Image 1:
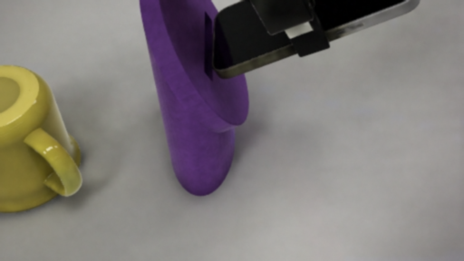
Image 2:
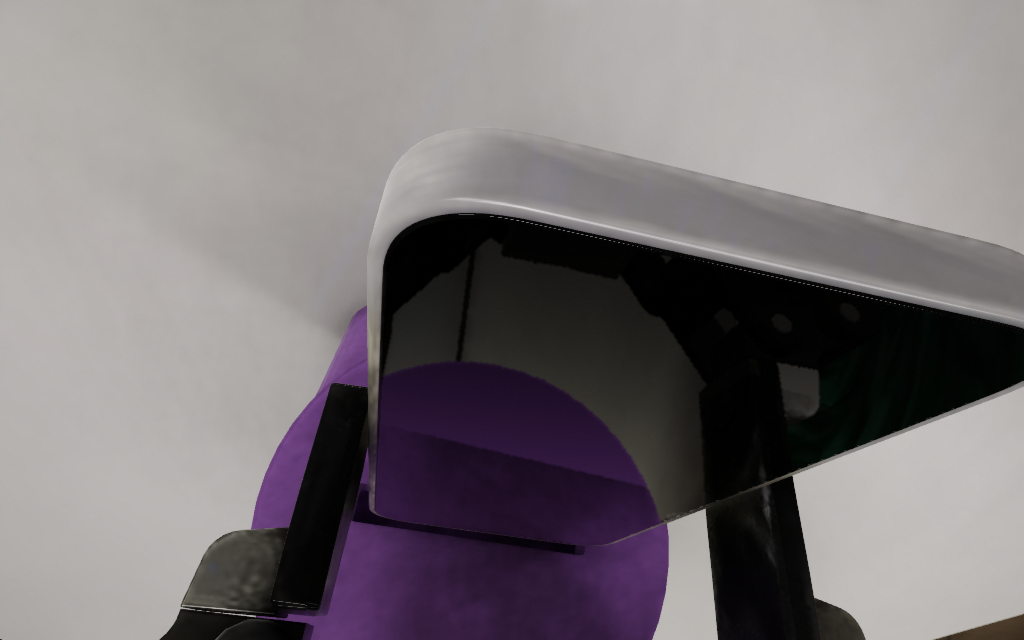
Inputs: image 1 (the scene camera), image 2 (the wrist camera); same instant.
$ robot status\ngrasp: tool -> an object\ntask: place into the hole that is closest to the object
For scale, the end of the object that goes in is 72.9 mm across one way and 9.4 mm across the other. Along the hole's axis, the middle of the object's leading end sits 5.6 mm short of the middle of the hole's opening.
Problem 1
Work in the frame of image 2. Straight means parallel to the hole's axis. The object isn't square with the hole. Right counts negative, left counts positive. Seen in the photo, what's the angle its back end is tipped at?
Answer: -3°
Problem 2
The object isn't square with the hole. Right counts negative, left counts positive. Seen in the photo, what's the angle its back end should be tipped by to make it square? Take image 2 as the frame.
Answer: 3°
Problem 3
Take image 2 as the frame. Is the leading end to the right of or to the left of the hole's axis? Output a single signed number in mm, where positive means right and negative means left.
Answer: 5.3
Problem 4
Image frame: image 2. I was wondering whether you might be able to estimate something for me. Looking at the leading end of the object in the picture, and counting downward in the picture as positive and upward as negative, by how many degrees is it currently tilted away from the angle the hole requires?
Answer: +2°
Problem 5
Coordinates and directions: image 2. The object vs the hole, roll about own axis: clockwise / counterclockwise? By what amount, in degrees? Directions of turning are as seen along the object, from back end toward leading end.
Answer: Counterclockwise, 1 degree
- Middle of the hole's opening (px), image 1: (208, 44)
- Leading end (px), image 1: (215, 46)
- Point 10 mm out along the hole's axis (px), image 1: (219, 39)
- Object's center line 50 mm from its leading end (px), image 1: (275, 22)
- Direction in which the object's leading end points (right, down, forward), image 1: [-0.89, 0.29, 0.35]
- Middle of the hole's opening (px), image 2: (471, 519)
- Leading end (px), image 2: (489, 518)
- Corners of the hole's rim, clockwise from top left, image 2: (357, 482), (586, 518), (584, 556), (348, 520)
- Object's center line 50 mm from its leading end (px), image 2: (528, 480)
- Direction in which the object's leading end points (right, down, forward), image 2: [-0.21, 0.48, 0.85]
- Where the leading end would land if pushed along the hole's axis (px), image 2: (487, 520)
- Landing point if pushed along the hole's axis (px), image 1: (208, 49)
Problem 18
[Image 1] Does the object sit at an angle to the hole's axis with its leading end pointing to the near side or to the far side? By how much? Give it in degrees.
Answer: Far side, 1 degree
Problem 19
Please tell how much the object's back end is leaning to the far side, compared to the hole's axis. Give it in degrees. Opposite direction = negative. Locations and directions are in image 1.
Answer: -1
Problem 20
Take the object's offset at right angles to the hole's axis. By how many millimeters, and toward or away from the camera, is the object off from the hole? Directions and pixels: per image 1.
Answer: 4.2 mm toward the camera.
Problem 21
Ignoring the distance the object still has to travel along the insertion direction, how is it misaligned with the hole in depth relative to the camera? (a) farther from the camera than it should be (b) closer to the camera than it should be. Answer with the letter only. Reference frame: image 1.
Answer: b
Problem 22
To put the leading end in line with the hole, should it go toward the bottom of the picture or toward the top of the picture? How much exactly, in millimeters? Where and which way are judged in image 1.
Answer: Up, 3.2 mm
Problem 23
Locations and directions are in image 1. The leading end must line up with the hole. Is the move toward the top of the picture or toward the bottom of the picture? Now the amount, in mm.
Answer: Up, 3.2 mm
